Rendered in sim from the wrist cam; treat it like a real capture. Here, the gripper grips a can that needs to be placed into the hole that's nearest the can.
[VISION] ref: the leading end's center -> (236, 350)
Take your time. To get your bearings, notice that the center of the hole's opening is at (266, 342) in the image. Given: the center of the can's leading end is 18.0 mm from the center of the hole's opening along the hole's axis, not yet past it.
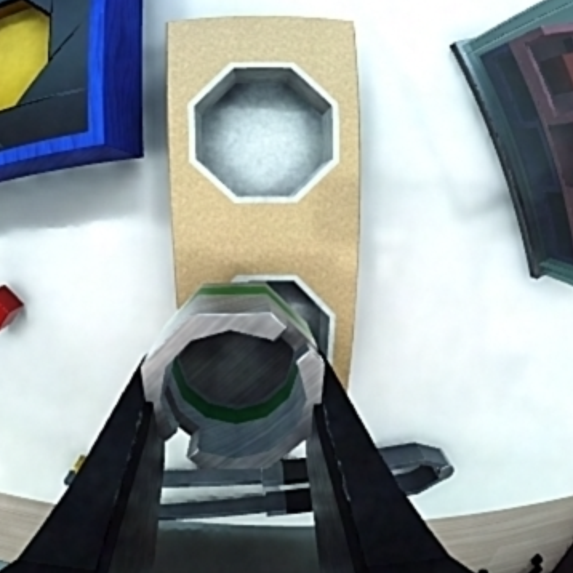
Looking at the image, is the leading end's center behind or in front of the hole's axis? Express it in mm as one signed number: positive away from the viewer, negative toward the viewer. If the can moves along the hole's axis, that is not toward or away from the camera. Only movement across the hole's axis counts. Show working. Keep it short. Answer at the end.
Leading end at (236, 350), hole at (266, 342)
Gap along the axis ≈ 18.0 mm
Pushed straight in, it lands at (237, 330)
Its miss has a component of 12.4 px toward the viewer
Scale that way ≈ 2.72 px/mm
Offset = 12.4 / 2.72 = 4.6 mm
=> -4.6
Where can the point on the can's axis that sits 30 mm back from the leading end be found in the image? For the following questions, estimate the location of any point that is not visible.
(232, 400)
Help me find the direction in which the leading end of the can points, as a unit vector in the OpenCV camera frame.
[0.02, -0.39, 0.92]
